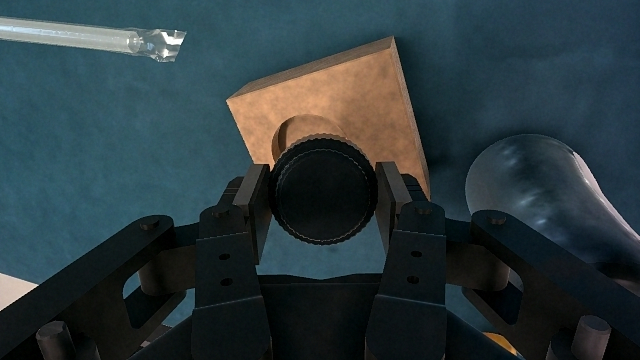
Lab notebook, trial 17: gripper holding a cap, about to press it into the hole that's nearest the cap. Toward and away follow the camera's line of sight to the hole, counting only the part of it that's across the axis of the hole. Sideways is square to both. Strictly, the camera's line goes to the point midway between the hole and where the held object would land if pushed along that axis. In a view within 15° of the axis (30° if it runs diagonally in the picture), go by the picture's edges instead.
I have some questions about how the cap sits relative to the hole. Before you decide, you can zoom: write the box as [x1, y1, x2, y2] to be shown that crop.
[260, 40, 510, 290]
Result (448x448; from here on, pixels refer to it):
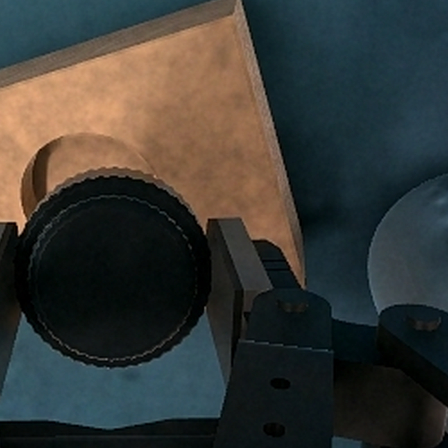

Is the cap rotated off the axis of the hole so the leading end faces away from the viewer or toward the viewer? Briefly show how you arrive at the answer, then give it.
If it were straight, the cap would be seen about 31° from end-on
It's seen about 14° from end-on
Its tail end leans 31 - 14 = 17° toward the viewer, so its leading end points away from the viewer
=> Away

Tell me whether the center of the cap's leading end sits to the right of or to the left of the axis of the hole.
Right

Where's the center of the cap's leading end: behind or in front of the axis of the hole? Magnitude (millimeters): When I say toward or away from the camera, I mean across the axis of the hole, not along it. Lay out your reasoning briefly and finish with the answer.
Leading end at (113, 257), hole at (90, 202)
Gap along the axis ≈ 49.2 mm
Pushed straight in, it lands at (145, 175)
Its miss has a component of 48.0 px toward the viewer
Scale that way ≈ 3.14 px/mm
Offset = 48.0 / 3.14 = 15.3 mm
=> 15.3 mm in front

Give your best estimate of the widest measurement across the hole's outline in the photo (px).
146

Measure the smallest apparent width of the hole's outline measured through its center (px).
129

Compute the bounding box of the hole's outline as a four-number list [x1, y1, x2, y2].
[20, 132, 162, 265]

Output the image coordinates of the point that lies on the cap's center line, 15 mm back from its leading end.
(113, 276)

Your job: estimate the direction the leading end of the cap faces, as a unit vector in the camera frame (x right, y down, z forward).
[0.01, -0.24, 0.97]

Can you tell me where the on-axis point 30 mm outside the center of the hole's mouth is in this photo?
(65, 250)

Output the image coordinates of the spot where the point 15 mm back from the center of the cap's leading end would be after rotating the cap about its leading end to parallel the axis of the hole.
(99, 292)
